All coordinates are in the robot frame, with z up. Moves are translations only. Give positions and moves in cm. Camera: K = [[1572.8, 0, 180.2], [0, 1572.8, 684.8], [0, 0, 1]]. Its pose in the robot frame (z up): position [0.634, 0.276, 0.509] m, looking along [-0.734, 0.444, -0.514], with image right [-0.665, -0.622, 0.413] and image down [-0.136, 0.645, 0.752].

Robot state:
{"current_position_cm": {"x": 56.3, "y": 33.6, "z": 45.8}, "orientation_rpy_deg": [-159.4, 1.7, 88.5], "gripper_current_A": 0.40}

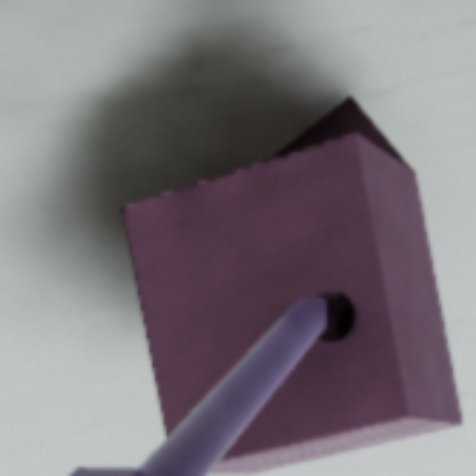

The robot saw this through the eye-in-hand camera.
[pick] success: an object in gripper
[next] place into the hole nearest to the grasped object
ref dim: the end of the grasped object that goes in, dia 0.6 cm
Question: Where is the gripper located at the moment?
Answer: {"x": 56.3, "y": 33.6, "z": 45.8}
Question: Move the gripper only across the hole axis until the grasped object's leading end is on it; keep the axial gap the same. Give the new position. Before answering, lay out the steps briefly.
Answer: Now at {"x": 56.3, "y": 33.6, "z": 45.8}
Move by {"x": -0.1, "y": 0.1, "z": 0.2}
x: 56.3 - 0.1 = 56.2
y: 33.6 + 0.1 = 33.7
z: 45.8 + 0.2 = 46.0
Final answer: {"x": 56.2, "y": 33.7, "z": 46.0}
